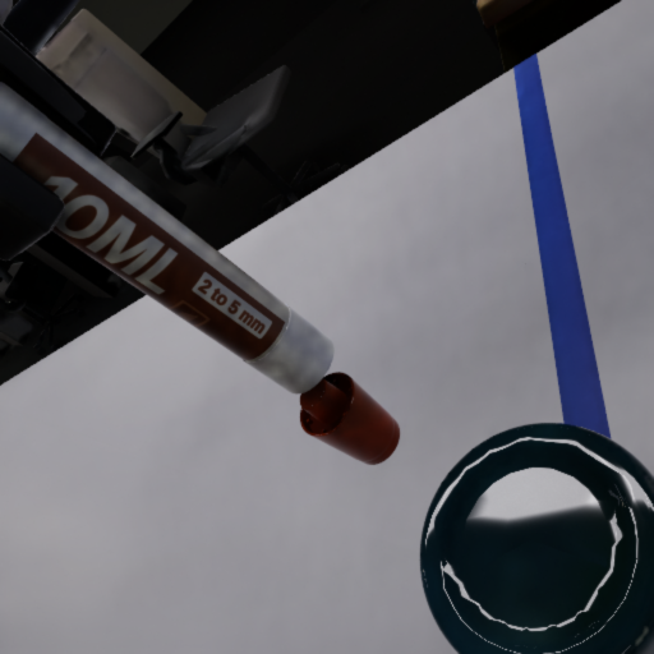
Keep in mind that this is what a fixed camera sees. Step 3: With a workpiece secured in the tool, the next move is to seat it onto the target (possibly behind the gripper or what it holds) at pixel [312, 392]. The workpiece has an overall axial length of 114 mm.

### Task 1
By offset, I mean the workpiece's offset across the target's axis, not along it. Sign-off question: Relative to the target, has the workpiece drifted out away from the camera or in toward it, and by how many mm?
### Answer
Out away from the camera, 7.8 mm
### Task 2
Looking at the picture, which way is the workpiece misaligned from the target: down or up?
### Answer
Up
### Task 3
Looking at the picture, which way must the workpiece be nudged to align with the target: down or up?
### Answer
Down
